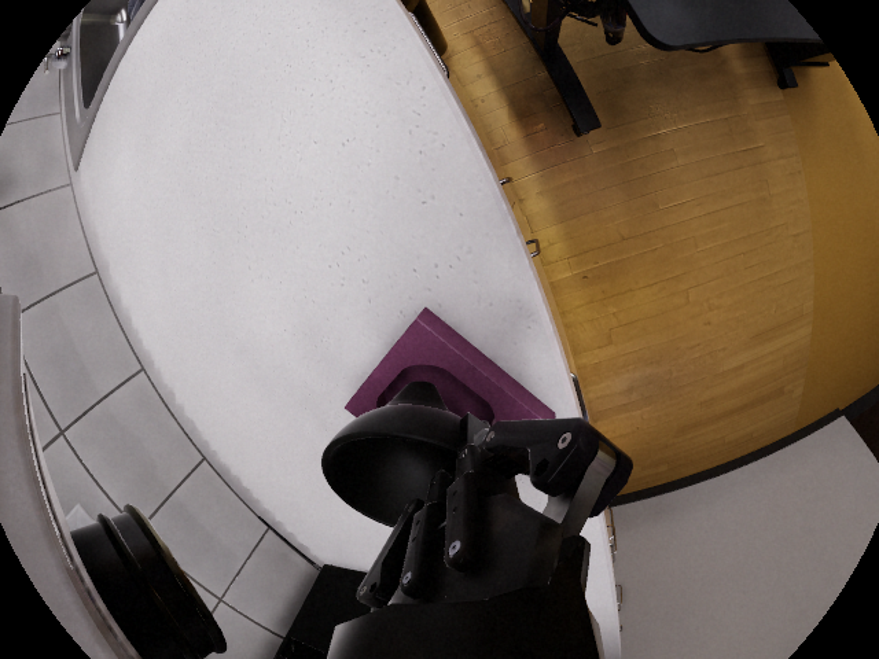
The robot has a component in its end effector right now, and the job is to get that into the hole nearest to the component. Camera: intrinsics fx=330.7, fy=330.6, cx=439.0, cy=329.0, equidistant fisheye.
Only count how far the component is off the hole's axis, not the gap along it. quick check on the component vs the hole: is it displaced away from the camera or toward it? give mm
away from the camera, 3.3 mm
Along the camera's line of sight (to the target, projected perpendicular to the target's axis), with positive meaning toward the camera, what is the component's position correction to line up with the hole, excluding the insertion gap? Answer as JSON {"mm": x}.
{"mm": 3.3}
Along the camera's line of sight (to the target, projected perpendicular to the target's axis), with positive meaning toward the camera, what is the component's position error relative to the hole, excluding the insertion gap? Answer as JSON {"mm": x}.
{"mm": -3.3}
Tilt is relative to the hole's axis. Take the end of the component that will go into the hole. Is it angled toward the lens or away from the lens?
Toward the lens
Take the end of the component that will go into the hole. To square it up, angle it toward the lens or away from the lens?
Away from the lens
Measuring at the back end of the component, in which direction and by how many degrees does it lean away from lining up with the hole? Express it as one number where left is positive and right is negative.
-6°
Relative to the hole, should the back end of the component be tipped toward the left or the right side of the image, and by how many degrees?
Toward the left side, 6 degrees
